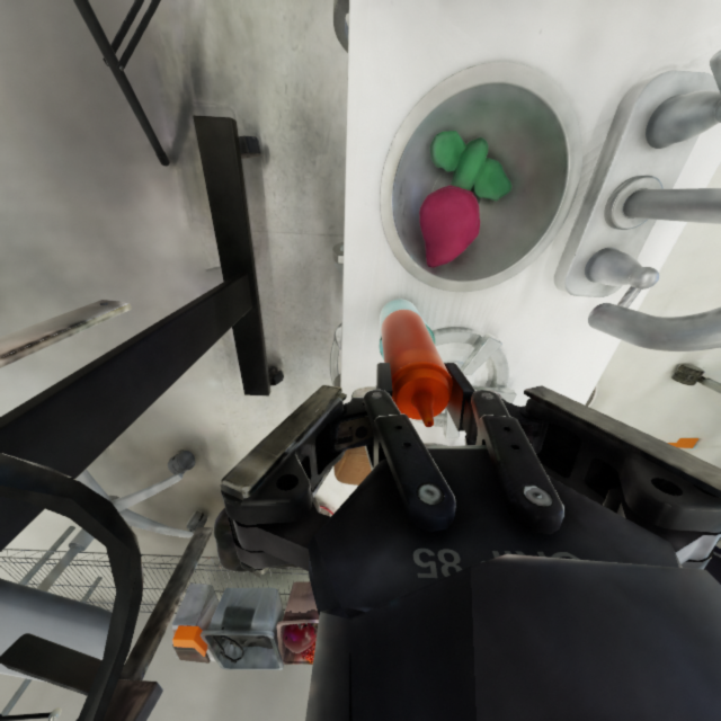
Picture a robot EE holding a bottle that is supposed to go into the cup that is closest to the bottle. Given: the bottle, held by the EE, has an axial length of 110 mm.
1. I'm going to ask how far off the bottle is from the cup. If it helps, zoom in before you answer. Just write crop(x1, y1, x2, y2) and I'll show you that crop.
crop(290, 260, 520, 490)
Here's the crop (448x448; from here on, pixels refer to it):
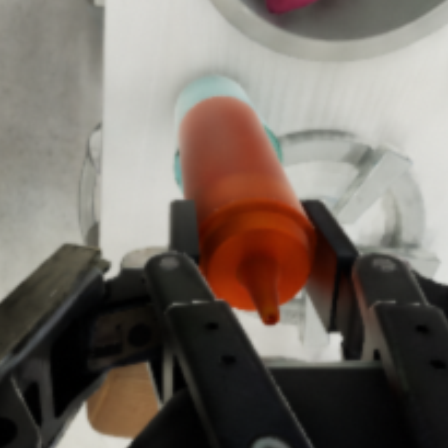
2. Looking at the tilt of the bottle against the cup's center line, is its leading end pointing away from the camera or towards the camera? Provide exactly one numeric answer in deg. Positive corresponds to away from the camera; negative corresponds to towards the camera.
1
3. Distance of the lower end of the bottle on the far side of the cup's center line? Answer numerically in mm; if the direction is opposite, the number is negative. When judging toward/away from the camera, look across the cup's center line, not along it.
-19.6
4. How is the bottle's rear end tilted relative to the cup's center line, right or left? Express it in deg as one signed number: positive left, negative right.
0
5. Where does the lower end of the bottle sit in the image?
(219, 134)
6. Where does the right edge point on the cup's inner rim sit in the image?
(279, 152)
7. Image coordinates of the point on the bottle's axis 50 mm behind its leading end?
(236, 195)
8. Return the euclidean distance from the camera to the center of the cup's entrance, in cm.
24.4 cm
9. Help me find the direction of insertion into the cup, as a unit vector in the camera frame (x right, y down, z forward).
[0.01, -0.49, 0.87]
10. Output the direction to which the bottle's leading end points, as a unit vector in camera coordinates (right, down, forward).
[0.02, -0.49, 0.87]
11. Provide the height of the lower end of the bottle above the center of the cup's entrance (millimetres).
8.3 mm
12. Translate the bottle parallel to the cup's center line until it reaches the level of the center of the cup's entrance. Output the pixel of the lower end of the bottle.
(216, 126)
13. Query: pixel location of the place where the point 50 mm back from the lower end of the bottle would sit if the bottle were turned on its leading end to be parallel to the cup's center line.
(236, 196)
